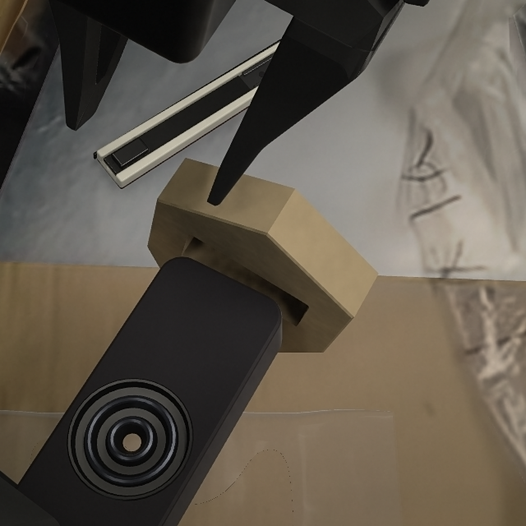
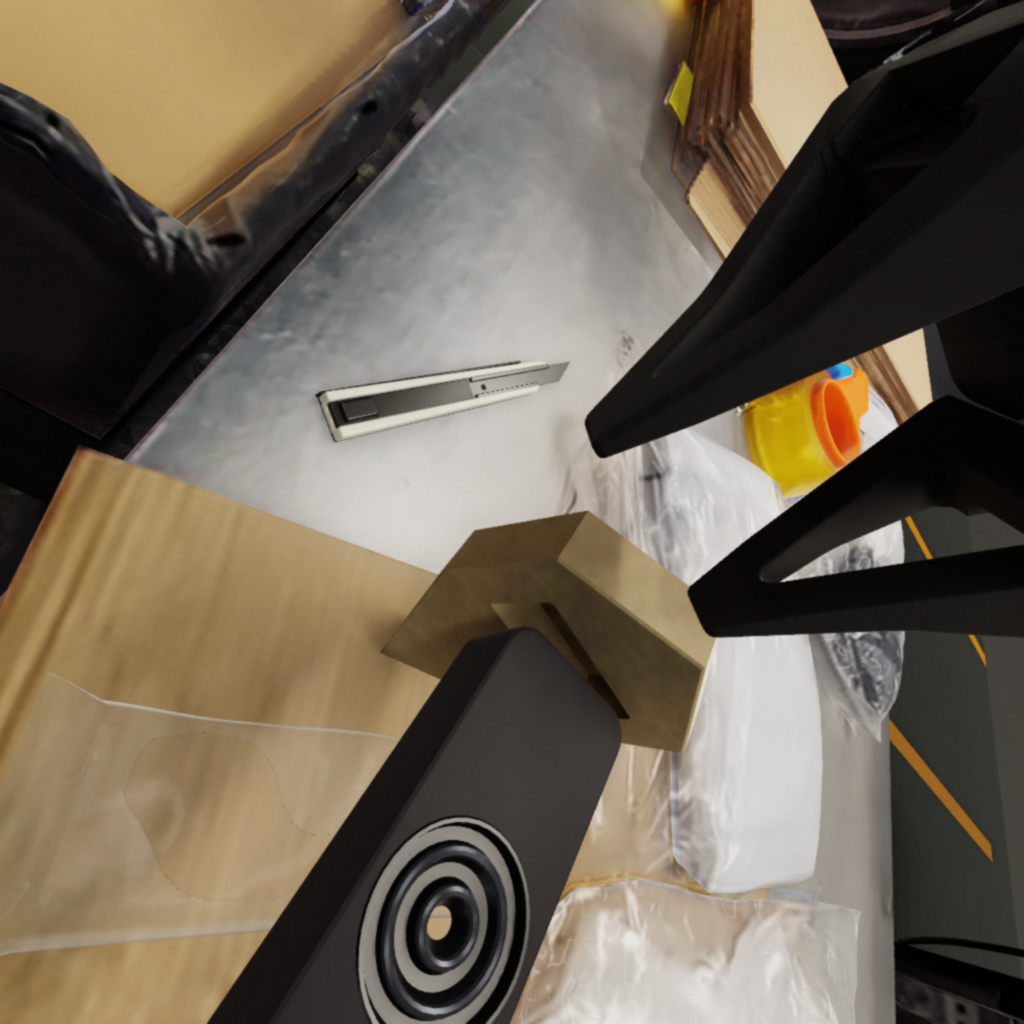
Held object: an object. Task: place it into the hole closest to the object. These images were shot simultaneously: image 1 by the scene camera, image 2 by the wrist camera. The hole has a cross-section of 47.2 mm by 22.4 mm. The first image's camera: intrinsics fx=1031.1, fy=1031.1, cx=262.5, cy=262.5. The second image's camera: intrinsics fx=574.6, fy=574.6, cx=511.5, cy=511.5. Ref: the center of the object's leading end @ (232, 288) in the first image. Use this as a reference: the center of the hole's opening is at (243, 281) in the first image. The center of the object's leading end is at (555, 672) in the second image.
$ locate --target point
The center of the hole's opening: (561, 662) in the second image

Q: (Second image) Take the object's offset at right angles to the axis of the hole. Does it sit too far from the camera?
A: No.
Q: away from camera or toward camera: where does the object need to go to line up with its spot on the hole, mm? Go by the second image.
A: away from camera, 2 mm
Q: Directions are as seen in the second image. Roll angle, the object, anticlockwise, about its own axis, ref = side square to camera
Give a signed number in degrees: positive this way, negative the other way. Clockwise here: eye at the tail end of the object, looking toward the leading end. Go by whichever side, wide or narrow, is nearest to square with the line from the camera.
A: -32.1
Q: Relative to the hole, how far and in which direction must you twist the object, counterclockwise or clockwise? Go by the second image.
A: Twist it 11.8° clockwise.
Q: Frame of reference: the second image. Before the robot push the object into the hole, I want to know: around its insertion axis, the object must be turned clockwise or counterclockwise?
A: Clockwise
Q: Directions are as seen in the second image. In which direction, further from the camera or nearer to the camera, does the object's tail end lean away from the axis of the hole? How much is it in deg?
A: 0.9 degrees nearer
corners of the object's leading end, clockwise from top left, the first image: (182, 250), (282, 300), (280, 325), (185, 277)
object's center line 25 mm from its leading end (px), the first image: (194, 348)
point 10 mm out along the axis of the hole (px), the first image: (229, 304)
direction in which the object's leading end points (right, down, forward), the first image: [0.48, -0.78, 0.41]
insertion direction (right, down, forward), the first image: [0.48, -0.78, 0.39]
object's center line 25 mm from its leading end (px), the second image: (512, 754)
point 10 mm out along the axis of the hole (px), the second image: (546, 691)
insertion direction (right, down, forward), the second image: [0.48, -0.62, 0.63]
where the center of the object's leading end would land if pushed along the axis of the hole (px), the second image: (562, 658)
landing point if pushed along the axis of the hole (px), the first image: (239, 276)
